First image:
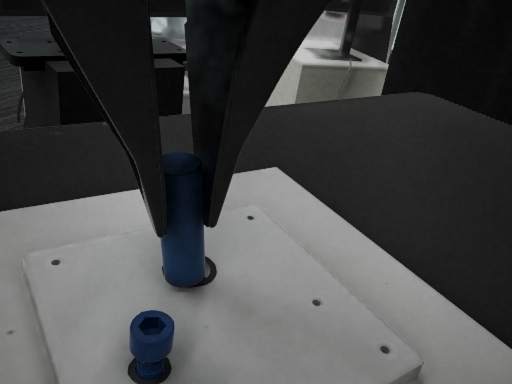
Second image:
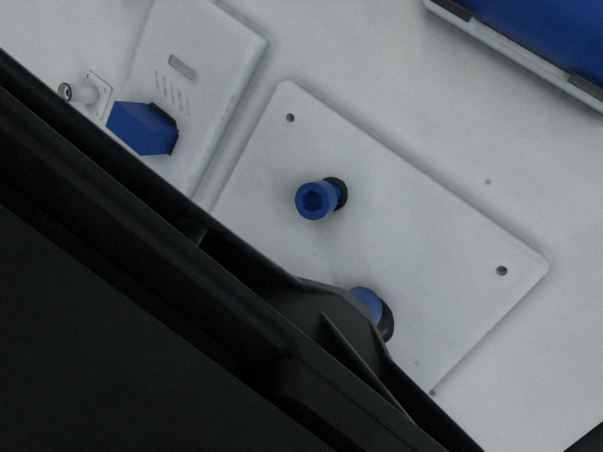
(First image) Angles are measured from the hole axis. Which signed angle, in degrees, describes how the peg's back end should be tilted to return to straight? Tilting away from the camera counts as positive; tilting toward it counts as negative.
+3°
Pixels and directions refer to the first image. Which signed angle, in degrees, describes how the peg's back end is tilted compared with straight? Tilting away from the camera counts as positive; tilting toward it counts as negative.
-3°
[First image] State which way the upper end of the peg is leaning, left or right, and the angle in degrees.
Left, 7 degrees
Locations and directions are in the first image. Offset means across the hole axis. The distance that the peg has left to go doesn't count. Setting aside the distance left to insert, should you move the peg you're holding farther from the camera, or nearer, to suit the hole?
Farther
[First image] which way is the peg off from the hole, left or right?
left
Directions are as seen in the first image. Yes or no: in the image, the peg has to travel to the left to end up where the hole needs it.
No
